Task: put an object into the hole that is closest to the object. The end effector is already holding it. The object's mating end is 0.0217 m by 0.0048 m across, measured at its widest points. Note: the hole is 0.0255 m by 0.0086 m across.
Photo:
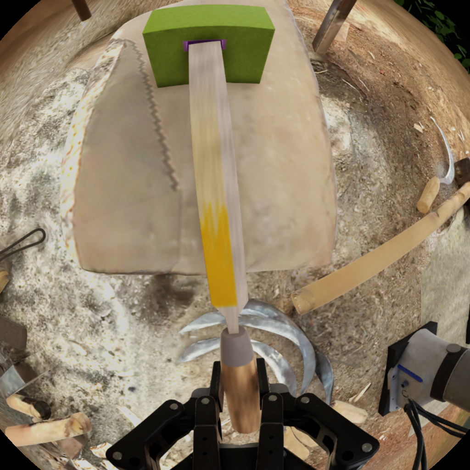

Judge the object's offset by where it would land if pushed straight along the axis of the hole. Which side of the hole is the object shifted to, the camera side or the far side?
The camera side, 4 mm.

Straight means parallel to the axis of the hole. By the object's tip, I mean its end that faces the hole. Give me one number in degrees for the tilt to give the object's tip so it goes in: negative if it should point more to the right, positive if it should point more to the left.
-2°

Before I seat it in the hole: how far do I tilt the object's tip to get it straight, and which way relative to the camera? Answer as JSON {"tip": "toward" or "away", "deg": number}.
{"tip": "away", "deg": 13}

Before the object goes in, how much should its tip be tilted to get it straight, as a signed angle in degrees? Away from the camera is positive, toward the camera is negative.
+13°

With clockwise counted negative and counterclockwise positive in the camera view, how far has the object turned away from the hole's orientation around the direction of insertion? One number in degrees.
+5°
